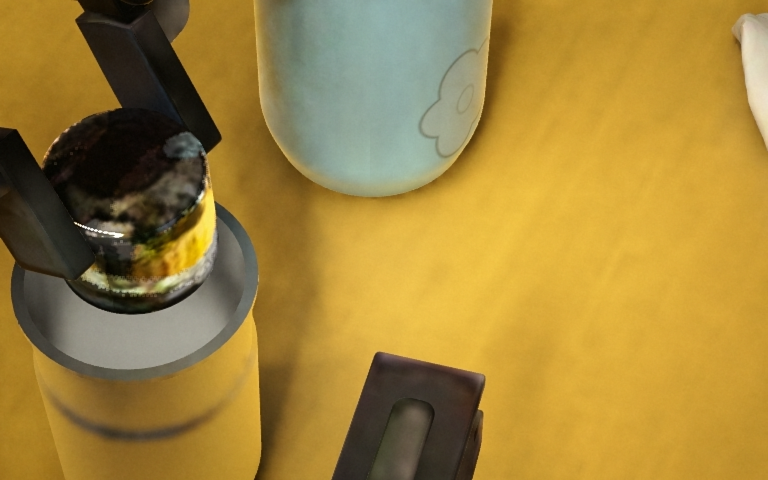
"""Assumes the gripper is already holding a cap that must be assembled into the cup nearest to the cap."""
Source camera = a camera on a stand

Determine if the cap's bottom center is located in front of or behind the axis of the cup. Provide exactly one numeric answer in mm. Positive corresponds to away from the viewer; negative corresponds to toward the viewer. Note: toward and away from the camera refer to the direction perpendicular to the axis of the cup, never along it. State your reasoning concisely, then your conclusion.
Bottom at (138, 248), cup at (135, 279)
Gap along the axis ≈ 7.2 mm
Pushed straight in, it lands at (141, 266)
Its miss has a component of 11.4 px away from the viewer
Scale that way ≈ 3.4 px/mm
Offset = 11.4 / 3.4 = 3.4 mm
=> 3.4

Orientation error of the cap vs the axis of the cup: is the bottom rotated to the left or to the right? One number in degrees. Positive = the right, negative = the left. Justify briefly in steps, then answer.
Bottom at (138, 248)
30 mm back along its center line: (120, 170)
If it were straight, that would be at (126, 165)
The difference has a component of 5.9 px to the left
At about 4.6 px/mm, that's 5.9 / 4.6 = 1.3 mm
Its top leans asin(1.3 / 30) = 2° that way, so its bottom points to the right
=> 2

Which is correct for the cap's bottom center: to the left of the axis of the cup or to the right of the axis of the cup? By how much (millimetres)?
Right, 2.0 mm

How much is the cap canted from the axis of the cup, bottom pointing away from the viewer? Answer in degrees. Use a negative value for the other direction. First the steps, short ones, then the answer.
Bottom at (138, 248)
30 mm back along its center line: (120, 170)
If it were straight, that would be at (126, 165)
The difference has a component of 3.6 px toward the viewer
At about 3.49 px/mm, that's 3.6 / 3.49 = 1.0 mm
Its top leans asin(1.0 / 30) = 2° that way, so its bottom points away from the viewer
=> 2
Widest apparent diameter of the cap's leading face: 162 px
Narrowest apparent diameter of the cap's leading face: 130 px
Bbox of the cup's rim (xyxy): [25, 193, 245, 371]
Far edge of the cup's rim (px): (122, 195)
